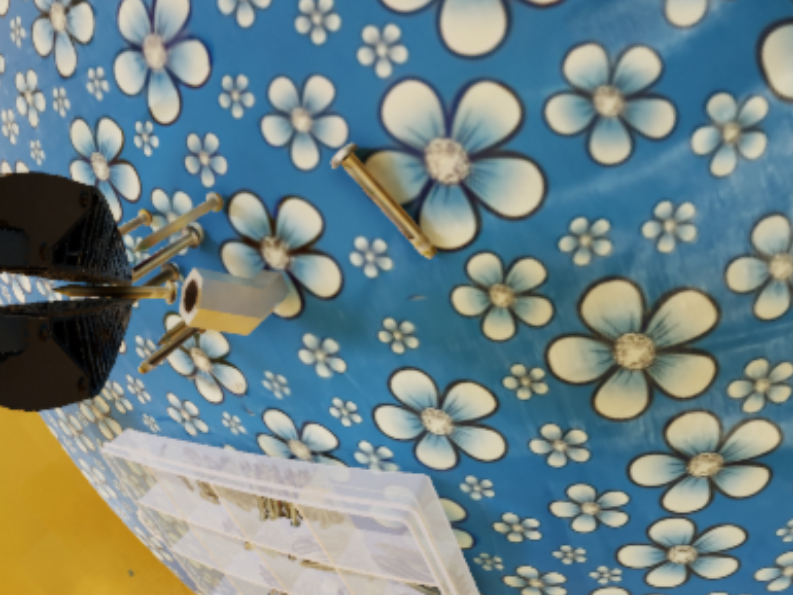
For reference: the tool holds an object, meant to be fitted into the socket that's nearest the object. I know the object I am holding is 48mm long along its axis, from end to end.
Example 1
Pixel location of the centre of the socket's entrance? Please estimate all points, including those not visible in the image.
(190, 296)

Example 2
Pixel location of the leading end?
(175, 292)

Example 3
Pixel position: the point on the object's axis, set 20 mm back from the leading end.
(125, 291)

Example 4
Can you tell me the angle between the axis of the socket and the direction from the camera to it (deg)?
68

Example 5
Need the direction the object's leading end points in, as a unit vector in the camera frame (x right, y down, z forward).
[0.83, 0.07, 0.55]

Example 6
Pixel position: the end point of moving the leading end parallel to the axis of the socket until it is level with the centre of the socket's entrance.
(193, 296)

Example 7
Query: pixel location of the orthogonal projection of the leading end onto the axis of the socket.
(172, 292)

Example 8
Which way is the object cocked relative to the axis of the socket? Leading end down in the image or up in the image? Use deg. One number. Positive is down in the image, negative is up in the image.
-9

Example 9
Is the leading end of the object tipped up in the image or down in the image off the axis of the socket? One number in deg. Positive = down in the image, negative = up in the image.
-9

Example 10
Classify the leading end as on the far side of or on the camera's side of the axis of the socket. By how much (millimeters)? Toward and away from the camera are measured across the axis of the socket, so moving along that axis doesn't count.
3.1 mm to the camera's side
